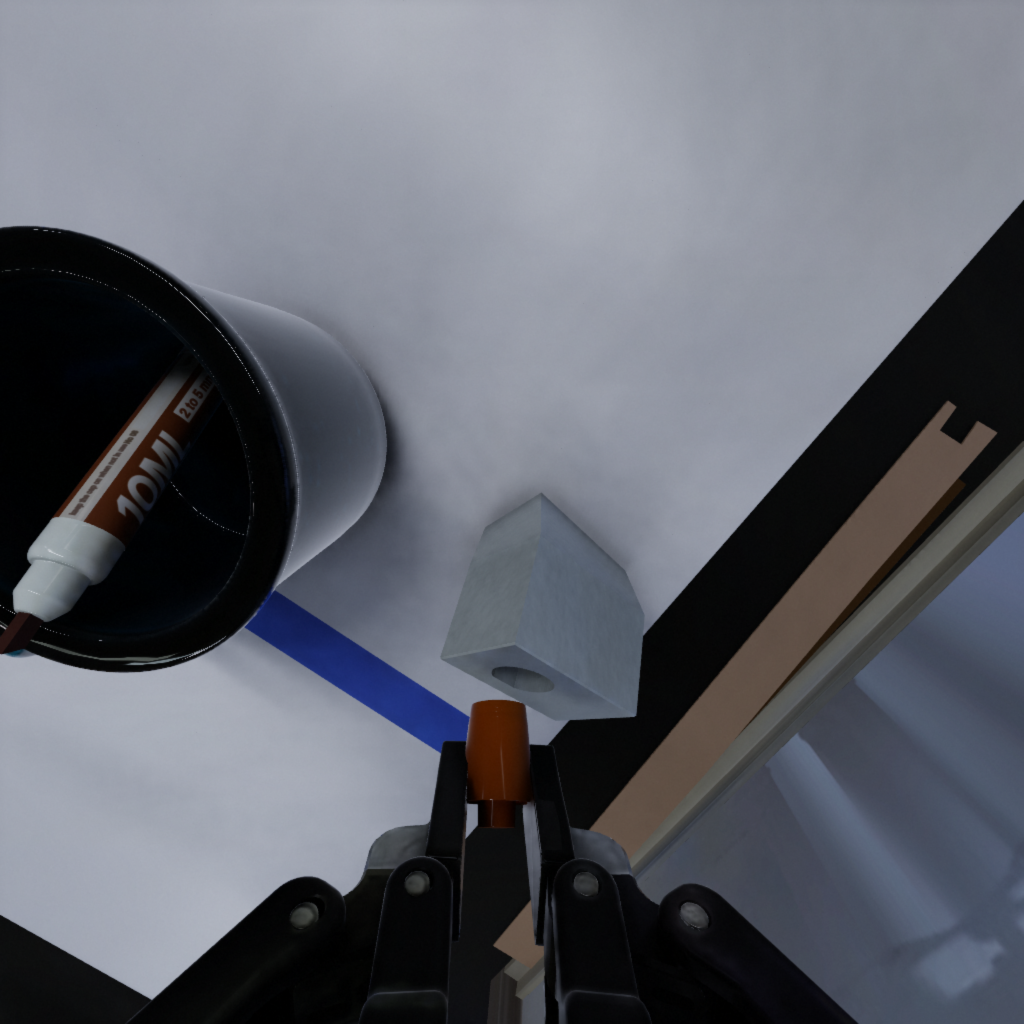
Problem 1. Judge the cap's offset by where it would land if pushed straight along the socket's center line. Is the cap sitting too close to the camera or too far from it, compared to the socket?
Too close
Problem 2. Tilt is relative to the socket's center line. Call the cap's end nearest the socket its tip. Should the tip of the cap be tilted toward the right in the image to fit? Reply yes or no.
yes
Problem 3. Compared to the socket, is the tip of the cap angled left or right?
Left.
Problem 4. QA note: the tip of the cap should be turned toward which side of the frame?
Right
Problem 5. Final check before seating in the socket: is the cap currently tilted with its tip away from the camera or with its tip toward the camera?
It is tilted with its tip 3° toward the camera.
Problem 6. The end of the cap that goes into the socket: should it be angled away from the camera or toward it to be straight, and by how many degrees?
Away from the camera, 3°
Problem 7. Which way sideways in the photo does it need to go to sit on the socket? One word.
right
